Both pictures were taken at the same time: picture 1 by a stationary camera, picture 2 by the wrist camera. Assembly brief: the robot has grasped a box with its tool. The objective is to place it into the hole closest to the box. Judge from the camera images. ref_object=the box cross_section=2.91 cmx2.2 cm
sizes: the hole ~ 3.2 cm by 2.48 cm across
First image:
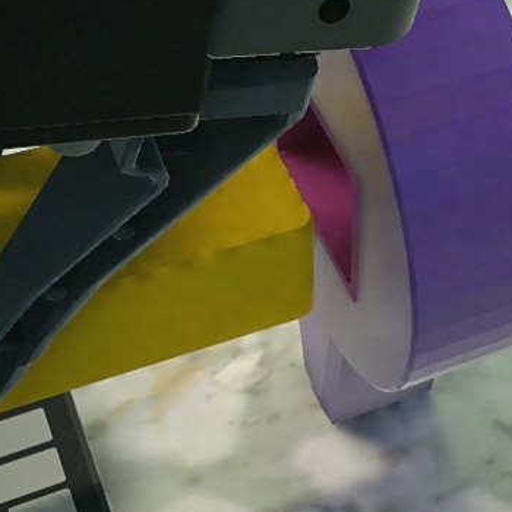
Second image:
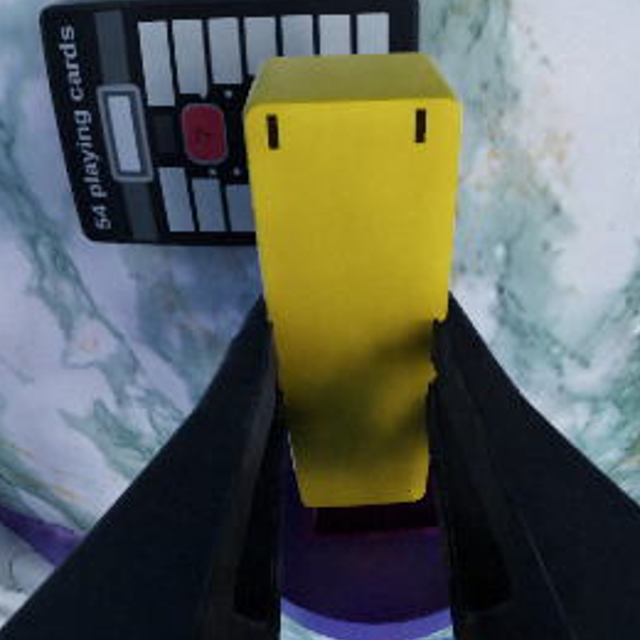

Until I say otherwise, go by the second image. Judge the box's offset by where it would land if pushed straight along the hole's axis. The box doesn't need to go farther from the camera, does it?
No, it doesn't.
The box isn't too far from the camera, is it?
Yes, it is.
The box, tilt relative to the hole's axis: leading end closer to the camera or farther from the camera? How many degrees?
Farther, 1°
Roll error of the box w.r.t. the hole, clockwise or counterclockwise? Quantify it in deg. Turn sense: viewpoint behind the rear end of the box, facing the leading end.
Counterclockwise, 1°
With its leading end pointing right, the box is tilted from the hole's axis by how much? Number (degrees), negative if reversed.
0
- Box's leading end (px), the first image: (284, 204)
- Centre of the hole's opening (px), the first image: (311, 164)
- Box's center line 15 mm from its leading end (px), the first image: (190, 230)
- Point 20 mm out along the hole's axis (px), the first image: (188, 200)
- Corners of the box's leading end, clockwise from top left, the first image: (249, 92), (319, 221), (318, 315), (254, 191)
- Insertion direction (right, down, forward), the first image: [0.90, -0.31, 0.31]
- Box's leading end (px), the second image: (360, 471)
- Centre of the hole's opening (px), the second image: (376, 491)
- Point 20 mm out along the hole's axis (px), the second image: (375, 451)
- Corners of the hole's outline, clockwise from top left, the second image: (312, 456), (431, 449), (446, 525), (312, 534)
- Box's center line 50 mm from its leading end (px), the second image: (356, 341)
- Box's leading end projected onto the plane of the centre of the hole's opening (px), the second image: (361, 482)
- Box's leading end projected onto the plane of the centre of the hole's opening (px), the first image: (320, 194)
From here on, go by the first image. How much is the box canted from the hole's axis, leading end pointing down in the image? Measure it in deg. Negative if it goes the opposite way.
1
